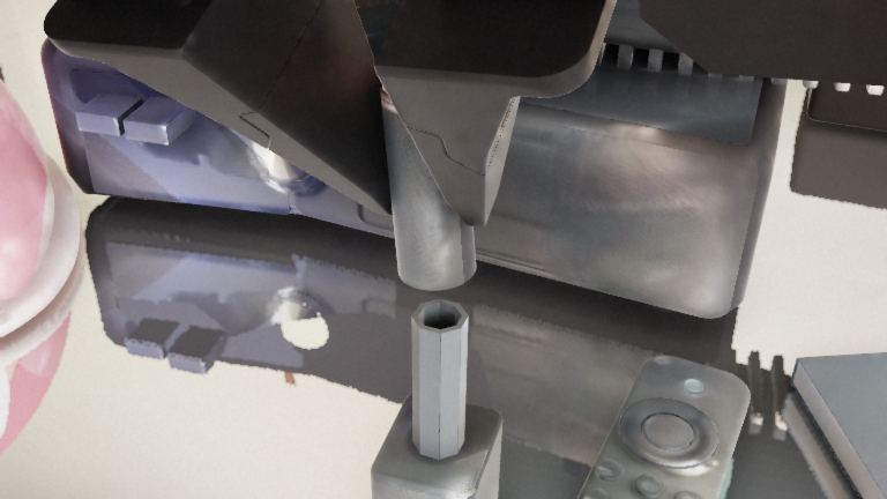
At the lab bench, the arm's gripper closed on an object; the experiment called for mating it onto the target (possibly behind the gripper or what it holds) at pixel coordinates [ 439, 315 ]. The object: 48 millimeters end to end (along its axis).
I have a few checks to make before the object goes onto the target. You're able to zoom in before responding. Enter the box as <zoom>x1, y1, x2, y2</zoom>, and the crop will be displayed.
<zoom>300, 100, 590, 390</zoom>
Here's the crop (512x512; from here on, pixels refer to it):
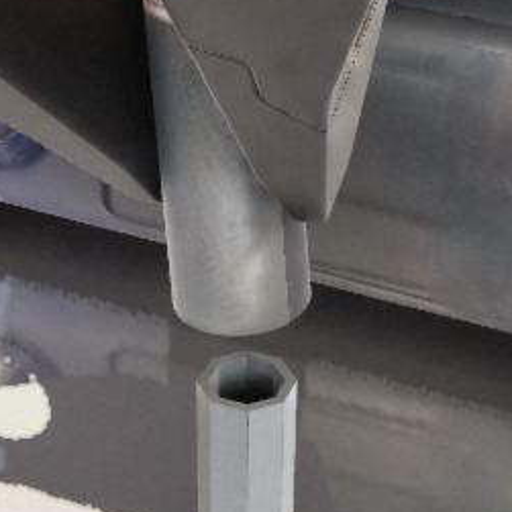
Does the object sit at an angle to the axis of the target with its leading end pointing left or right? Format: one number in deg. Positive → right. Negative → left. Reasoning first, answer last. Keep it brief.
Leading end at (241, 296)
20 mm back along its center line: (229, 154)
If it were straight, that would be at (243, 157)
The difference has a component of 13.6 px left
At about 8.5 px/mm, that's 13.6 / 8.5 = 1.6 mm
Its tail end leans asin(1.6 / 20) = 5° that way, so its leading end points right
=> 5
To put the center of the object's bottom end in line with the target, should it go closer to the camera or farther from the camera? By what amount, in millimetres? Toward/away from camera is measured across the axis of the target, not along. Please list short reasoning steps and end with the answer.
Leading end at (241, 296), target at (246, 380)
Gap along the axis ≈ 14.3 mm
Pushed straight on, it lands at (241, 388)
Its miss has a component of 8.4 px closer to the camera
Scale that way ≈ 4.76 px/mm
Offset = 8.4 / 4.76 = 1.8 mm
=> 1.8 mm farther
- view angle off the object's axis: 57 degrees
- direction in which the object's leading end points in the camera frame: [0.07, 0.85, 0.53]
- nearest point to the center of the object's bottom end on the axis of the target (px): (247, 289)
